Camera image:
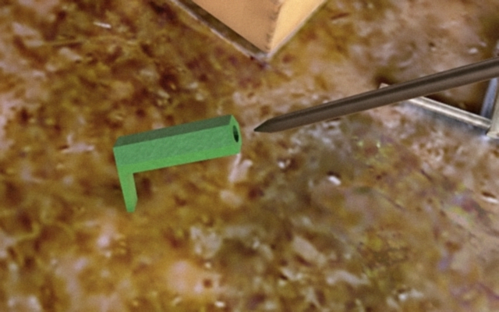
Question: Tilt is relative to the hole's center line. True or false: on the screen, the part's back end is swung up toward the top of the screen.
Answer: True
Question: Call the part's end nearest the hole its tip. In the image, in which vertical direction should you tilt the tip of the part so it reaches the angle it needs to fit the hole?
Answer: Up
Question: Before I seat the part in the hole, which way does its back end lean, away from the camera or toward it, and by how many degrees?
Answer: Toward the camera, by 21 degrees.
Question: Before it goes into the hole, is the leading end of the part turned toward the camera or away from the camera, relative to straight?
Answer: away
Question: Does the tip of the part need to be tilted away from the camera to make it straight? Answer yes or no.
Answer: no
